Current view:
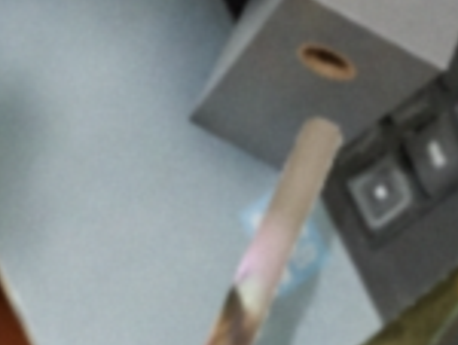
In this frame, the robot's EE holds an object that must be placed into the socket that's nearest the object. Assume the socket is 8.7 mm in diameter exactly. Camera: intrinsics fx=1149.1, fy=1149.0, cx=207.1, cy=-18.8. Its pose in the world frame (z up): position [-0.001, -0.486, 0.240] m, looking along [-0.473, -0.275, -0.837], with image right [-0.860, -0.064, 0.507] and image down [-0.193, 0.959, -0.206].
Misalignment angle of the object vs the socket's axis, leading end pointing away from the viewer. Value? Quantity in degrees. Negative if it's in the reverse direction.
+1
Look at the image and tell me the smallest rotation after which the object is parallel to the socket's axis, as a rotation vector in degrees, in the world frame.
[-1, 0, 0]
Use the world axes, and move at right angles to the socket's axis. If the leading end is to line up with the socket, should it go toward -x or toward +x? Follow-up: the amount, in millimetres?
+x, 3 mm
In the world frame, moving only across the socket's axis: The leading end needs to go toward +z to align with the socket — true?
No
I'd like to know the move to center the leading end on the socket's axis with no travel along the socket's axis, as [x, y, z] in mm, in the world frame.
[2.5, -1.2, -3.6]
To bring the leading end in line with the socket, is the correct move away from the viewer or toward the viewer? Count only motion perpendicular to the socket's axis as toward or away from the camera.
Away
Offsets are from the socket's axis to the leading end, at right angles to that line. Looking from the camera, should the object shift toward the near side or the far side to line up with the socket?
Far side
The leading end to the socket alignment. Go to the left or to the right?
Left
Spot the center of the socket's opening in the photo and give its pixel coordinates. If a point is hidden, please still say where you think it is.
[326, 62]
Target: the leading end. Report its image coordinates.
[325, 126]
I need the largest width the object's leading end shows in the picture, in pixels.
40 px
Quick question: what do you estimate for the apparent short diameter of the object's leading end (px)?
16 px
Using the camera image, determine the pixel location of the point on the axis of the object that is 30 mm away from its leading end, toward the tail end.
[252, 292]
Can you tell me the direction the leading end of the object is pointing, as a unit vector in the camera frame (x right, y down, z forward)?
[0.42, -0.78, 0.46]
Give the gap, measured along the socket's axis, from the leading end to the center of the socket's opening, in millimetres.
11 mm
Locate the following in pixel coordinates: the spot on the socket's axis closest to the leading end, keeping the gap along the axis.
[300, 119]
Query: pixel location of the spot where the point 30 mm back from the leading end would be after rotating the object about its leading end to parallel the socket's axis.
[251, 293]
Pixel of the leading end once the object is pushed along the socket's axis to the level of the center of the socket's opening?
[351, 68]
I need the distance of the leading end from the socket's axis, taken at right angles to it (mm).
5 mm
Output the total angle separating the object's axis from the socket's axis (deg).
1 deg
